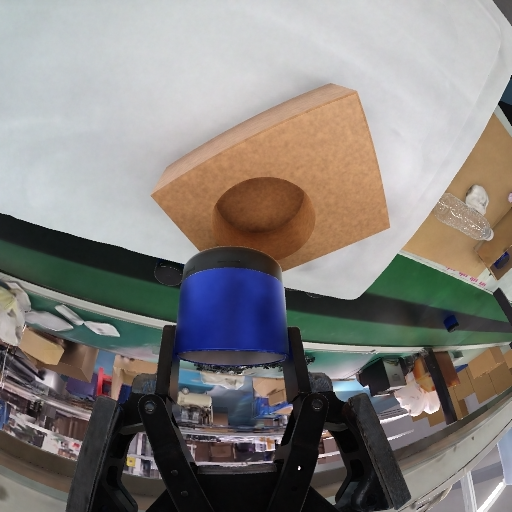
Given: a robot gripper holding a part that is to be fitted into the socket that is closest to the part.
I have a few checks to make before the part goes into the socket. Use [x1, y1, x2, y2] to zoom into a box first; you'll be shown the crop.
[60, 70, 360, 370]
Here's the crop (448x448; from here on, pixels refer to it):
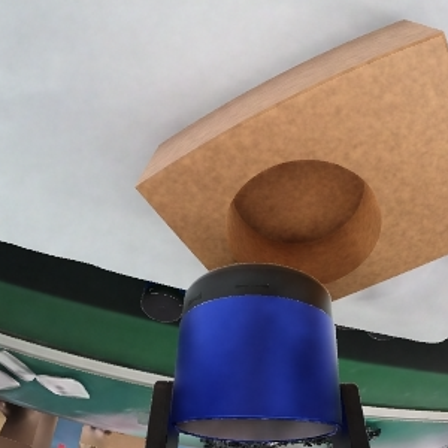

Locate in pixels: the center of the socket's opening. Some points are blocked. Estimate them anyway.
(304, 231)

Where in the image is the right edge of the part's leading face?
(324, 295)

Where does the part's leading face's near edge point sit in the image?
(250, 259)

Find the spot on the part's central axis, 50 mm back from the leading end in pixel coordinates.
(256, 422)

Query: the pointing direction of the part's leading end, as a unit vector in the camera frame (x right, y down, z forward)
[-0.03, -0.85, 0.53]

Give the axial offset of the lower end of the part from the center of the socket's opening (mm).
13.6 mm

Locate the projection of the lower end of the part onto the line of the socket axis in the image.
(307, 253)

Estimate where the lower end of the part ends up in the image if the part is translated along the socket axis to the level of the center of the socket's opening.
(258, 274)

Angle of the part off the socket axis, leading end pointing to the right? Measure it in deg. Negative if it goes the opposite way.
2.2

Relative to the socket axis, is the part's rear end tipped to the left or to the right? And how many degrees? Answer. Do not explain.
left, 2.2 degrees

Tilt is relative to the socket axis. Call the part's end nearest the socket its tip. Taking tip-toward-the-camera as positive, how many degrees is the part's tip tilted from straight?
15.0 degrees

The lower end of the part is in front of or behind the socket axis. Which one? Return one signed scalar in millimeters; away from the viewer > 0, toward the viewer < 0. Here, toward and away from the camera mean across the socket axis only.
21.0

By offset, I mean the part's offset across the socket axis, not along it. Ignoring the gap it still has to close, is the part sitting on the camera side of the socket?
No
